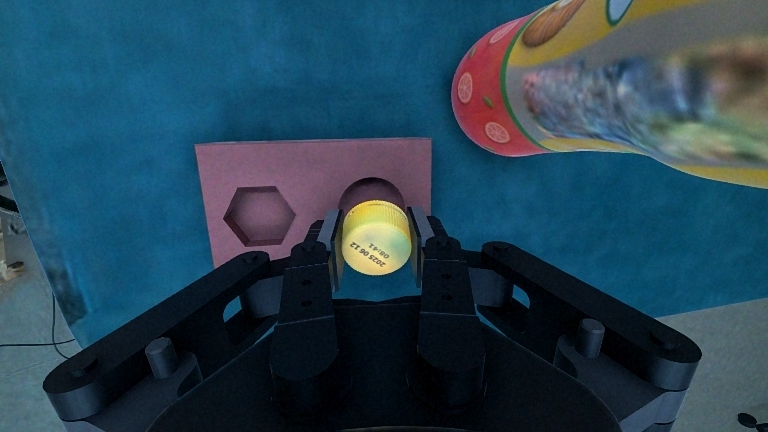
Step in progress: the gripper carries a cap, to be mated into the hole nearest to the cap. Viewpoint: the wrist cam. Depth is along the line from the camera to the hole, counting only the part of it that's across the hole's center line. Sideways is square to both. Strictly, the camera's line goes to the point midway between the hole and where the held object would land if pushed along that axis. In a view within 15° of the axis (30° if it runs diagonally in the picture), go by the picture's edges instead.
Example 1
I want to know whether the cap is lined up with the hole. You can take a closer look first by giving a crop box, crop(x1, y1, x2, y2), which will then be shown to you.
crop(300, 110, 440, 250)
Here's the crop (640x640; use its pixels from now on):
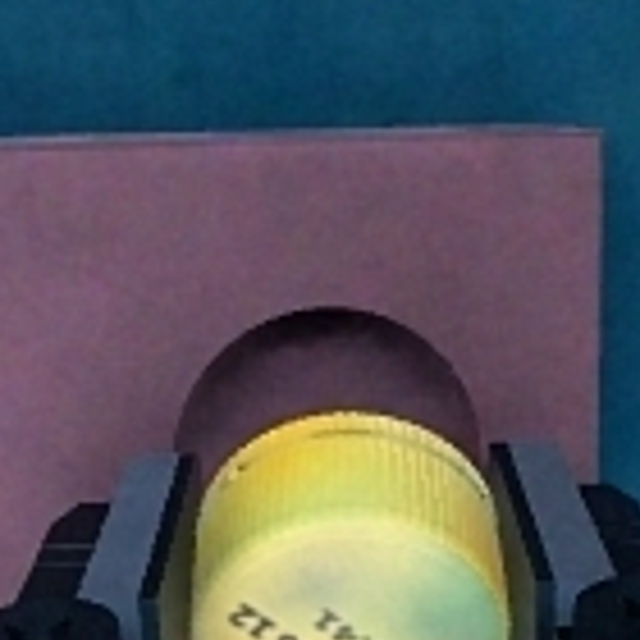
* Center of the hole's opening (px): x=329, y=461
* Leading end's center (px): x=347, y=539
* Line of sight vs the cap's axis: 37 degrees
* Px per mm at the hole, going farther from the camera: 8.7
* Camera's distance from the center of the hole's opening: 16.9 cm
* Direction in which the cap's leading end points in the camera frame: [-0.04, -0.57, 0.82]

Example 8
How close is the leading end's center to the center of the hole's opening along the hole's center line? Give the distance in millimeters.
Can't tell exactly from nearly end-on: about 9 to 26 mm. A side view would settle it.
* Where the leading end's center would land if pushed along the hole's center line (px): x=330, y=498

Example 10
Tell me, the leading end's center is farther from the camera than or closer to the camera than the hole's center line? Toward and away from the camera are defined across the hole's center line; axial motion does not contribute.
Farther

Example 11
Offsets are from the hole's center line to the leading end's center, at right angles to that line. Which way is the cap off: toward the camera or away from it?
Away from the camera, 4 mm.

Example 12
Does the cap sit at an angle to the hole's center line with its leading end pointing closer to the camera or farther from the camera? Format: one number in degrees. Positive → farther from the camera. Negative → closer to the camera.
-17

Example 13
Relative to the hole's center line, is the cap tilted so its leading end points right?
Yes

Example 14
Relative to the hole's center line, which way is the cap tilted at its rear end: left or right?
Left
